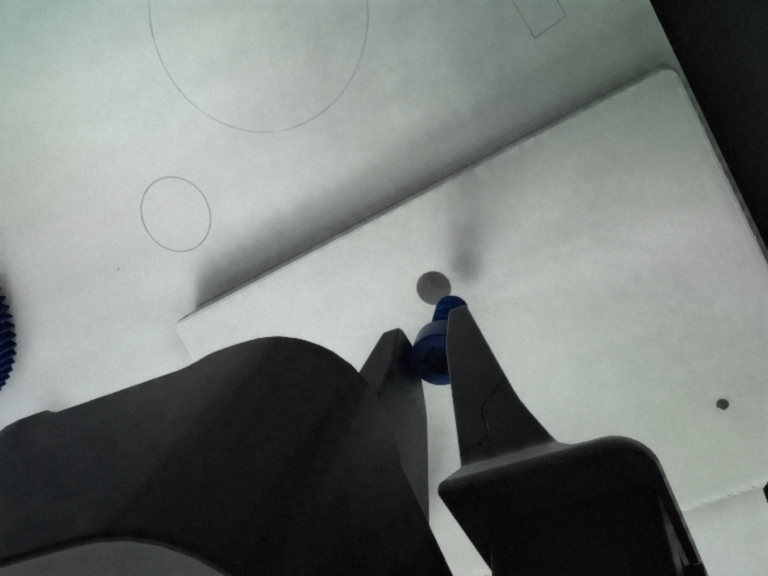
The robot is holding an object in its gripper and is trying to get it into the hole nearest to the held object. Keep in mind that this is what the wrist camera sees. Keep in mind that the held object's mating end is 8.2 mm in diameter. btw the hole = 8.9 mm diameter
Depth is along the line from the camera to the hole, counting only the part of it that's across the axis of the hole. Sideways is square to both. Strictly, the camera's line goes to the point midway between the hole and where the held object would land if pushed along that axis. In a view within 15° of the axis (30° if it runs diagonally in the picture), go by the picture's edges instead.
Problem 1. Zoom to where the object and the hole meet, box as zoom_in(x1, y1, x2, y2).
zoom_in(370, 240, 520, 390)
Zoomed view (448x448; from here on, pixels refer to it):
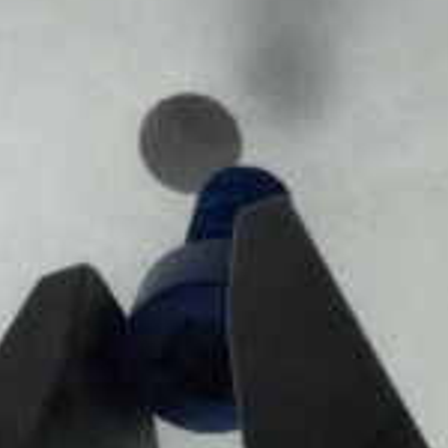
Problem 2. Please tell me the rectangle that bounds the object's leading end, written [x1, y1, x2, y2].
[197, 163, 294, 252]
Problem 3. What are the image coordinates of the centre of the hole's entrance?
[190, 143]
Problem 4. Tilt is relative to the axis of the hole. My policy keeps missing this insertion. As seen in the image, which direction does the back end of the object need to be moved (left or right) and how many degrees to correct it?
Left, 5.0 degrees
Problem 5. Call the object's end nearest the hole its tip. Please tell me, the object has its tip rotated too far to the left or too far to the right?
Too far to the left.
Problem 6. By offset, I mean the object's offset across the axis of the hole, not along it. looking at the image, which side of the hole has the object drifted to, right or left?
right
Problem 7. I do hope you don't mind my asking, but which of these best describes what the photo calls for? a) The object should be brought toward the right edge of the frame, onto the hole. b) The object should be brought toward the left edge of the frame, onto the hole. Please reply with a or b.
b
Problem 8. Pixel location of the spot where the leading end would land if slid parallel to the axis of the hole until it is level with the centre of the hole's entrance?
[261, 178]
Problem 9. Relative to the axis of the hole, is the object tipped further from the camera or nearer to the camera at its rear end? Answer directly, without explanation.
further
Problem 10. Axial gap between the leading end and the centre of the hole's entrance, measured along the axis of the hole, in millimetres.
8 mm
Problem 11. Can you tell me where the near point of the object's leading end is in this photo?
[269, 169]
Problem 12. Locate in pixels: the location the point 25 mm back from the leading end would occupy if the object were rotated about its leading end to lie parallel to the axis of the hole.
[189, 313]
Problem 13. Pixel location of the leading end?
[245, 208]
